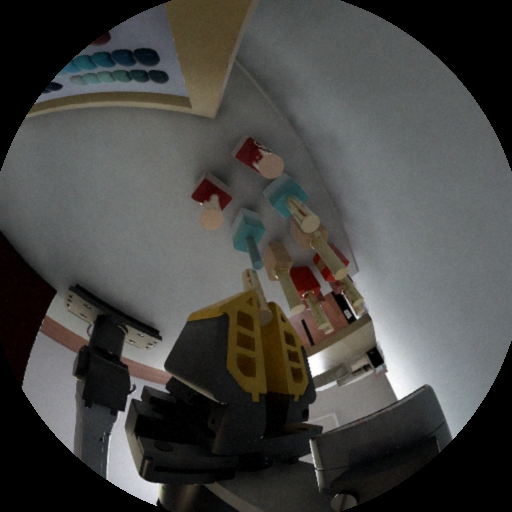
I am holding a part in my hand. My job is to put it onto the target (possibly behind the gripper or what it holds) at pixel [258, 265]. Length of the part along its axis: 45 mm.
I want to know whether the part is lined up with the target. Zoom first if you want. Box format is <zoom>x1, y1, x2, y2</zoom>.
<zoom>190, 230, 290, 330</zoom>
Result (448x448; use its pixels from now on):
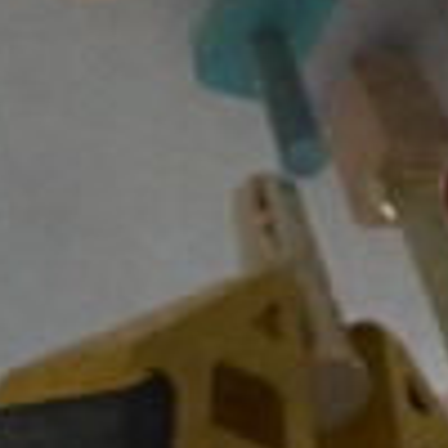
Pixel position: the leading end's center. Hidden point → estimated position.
[265, 202]
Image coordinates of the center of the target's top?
[305, 159]
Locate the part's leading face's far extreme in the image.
[273, 229]
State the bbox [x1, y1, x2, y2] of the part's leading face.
[229, 172, 300, 231]
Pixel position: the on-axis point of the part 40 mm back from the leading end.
[309, 371]
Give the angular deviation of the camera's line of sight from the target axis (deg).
42.8 degrees
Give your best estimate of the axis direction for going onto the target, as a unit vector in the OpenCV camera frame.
[-0.20, -0.61, 0.77]
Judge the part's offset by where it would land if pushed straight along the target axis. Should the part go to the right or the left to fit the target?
It should go to the right.
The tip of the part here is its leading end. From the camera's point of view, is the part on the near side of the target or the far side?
The far side.
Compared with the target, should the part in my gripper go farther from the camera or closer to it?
It should go closer to the camera.
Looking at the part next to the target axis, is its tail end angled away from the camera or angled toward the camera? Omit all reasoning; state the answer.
Toward
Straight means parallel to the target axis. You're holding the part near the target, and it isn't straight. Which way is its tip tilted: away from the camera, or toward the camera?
away
